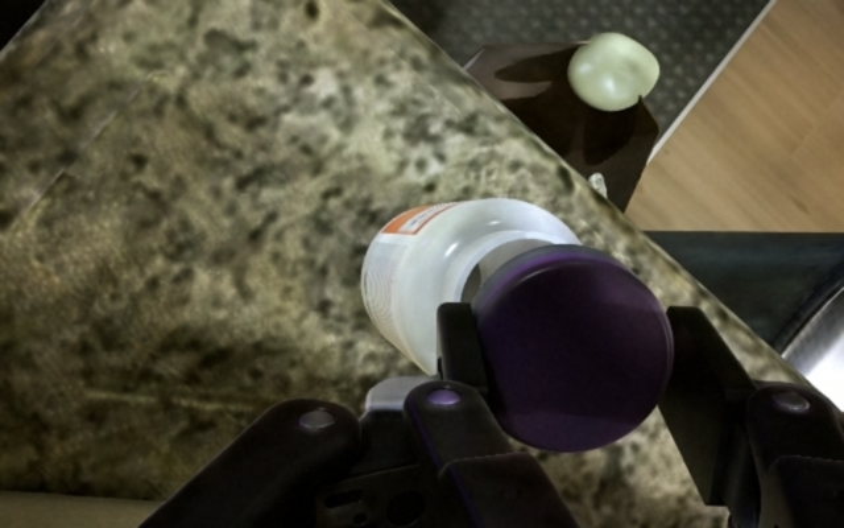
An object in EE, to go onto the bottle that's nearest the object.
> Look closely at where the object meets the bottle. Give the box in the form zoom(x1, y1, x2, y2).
zoom(320, 138, 710, 528)
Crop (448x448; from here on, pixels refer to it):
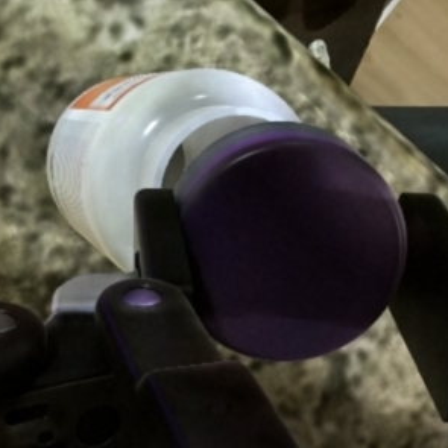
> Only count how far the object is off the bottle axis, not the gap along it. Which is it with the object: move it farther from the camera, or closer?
Move it closer to the camera, 3.6 mm.
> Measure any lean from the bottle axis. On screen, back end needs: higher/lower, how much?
Higher, 14°
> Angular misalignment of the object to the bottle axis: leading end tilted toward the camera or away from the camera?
Away
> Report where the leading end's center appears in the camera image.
x=275, y=228
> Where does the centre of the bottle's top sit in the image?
x=239, y=196
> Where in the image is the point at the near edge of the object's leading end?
x=171, y=191
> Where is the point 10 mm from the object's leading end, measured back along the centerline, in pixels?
x=286, y=248
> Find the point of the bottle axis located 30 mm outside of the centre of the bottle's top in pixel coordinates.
x=298, y=213
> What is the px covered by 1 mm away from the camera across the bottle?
5.0
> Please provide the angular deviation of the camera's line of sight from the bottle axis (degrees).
19 deg
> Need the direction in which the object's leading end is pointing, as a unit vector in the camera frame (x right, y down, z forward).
[-0.03, -0.24, 0.97]
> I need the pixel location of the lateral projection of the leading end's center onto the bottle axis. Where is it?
x=263, y=203
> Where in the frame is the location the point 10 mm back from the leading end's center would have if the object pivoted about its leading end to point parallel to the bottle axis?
x=296, y=236
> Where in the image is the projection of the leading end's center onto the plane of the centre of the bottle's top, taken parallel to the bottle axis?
x=250, y=219
